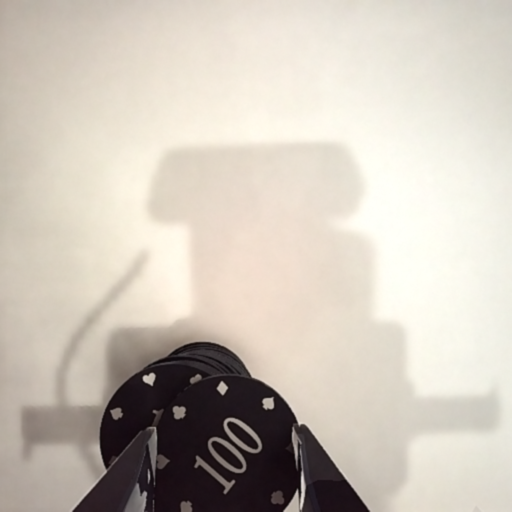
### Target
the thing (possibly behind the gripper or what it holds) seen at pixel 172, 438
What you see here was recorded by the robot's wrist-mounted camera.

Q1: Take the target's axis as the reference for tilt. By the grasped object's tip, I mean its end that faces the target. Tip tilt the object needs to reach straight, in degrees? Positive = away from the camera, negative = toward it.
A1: -4.5°
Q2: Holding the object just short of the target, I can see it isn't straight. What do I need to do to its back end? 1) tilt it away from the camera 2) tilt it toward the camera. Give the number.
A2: 1
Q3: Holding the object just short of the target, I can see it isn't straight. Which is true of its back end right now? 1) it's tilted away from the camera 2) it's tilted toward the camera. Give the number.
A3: 2
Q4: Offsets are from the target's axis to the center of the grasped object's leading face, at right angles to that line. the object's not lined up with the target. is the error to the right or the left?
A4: to the right
